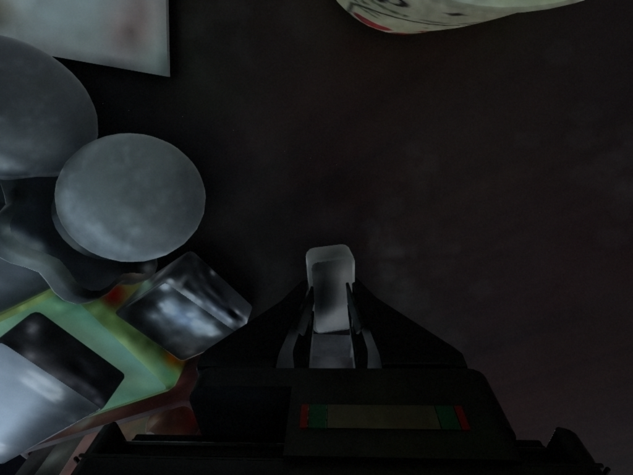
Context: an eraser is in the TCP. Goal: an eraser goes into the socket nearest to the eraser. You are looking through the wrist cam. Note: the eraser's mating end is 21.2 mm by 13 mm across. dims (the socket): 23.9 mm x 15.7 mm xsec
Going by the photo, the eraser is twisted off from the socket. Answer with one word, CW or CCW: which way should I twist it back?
CW

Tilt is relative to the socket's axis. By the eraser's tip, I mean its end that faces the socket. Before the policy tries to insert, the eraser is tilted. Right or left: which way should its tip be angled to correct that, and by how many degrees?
Left, 4 degrees

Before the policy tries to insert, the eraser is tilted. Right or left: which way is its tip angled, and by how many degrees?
Right, 4 degrees

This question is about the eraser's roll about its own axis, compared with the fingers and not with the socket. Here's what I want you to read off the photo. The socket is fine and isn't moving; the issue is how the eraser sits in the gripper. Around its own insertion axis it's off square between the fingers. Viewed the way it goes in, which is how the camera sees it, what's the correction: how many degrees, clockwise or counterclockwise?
10 degrees clockwise

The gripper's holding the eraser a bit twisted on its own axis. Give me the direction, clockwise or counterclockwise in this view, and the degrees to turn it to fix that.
Clockwise, 10°

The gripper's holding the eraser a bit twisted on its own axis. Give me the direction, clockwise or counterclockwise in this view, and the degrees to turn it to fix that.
Clockwise, 10°
